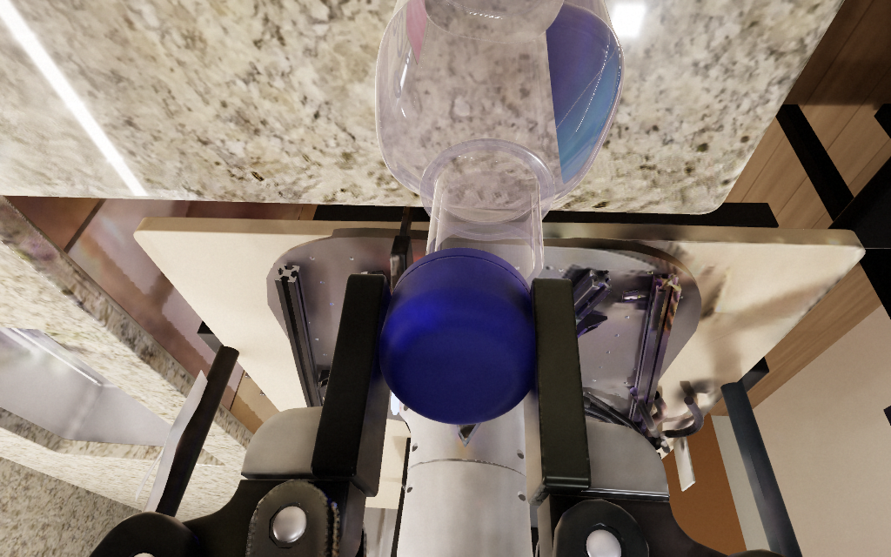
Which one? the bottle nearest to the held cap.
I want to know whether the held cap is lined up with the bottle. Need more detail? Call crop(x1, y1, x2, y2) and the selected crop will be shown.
crop(310, 160, 610, 460)
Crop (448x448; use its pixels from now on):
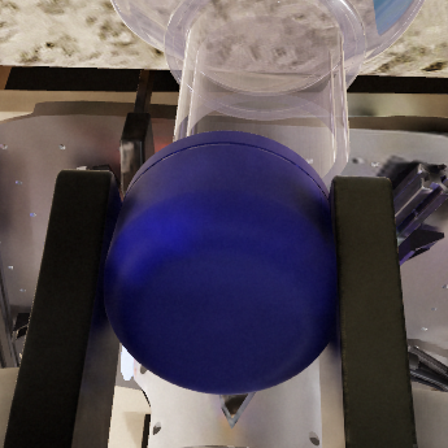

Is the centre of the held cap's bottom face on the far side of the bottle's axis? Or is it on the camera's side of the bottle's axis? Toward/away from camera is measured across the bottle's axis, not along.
Far side

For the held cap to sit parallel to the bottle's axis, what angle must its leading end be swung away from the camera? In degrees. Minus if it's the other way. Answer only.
-26

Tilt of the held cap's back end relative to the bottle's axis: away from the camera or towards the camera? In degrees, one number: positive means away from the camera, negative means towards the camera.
-26
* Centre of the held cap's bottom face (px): (227, 227)
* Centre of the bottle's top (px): (260, 152)
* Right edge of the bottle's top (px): (349, 157)
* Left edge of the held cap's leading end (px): (121, 221)
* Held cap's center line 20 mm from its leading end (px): (219, 316)
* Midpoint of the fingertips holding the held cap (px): (227, 208)
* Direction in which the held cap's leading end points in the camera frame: [0.08, -0.46, 0.88]
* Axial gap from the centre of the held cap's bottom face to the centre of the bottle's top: 9 mm
